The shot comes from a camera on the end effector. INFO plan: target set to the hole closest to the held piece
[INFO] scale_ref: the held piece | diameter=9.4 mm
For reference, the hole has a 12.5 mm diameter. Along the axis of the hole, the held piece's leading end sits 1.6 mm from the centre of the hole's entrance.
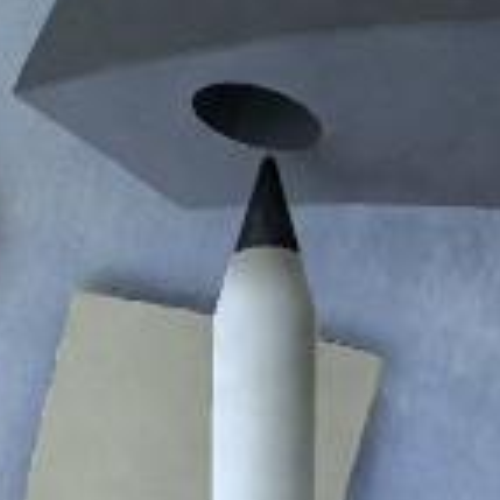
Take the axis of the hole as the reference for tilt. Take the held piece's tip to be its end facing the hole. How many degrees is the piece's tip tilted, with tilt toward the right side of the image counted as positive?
-16°
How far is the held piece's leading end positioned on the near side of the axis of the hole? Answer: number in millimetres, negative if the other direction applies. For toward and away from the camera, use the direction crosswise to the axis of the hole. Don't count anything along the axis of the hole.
-3.6
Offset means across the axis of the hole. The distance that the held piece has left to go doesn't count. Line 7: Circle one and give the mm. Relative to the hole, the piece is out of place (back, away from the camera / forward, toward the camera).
Back, away from the camera, 3.6 mm
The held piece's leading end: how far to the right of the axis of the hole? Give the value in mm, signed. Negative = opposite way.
2.3
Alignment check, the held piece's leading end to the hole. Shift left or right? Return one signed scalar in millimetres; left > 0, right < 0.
2.3
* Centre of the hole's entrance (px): (256,117)
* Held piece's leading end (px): (269,153)
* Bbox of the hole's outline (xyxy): [192, 81, 321, 151]
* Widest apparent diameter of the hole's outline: 134 px
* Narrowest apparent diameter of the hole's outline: 60 px
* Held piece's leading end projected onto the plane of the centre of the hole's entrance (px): (274,140)
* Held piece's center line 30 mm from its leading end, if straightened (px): (174,425)
